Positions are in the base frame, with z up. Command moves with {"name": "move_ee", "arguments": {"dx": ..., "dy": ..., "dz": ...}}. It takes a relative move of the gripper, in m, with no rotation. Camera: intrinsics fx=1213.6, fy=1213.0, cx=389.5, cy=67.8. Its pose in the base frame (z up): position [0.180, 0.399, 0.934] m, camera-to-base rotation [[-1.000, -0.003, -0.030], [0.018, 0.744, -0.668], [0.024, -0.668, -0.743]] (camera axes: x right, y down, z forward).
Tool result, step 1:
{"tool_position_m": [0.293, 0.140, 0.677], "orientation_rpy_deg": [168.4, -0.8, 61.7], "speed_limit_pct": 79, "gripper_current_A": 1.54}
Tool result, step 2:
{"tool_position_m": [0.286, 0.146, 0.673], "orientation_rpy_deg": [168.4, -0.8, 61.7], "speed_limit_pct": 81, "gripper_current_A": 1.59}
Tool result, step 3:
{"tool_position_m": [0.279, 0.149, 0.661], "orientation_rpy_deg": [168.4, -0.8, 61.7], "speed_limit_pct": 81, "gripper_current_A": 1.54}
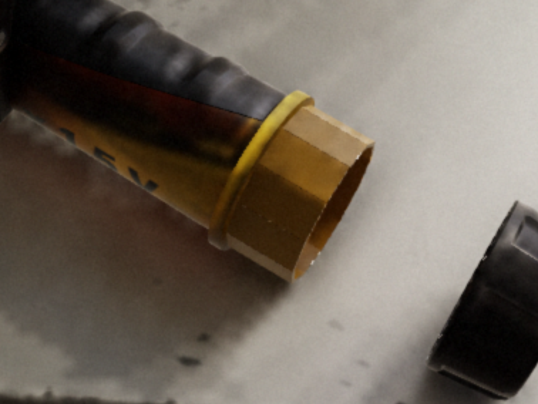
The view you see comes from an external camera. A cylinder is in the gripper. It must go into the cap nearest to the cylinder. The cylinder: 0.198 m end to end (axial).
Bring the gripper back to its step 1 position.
{"name": "move_ee", "arguments": {"dx": 0.014, "dy": -0.009, "dz": 0.016}}
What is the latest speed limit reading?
81%
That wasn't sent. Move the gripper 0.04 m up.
{"name": "move_ee", "arguments": {"dx": 0.000, "dy": 0.000, "dz": 0.040}}
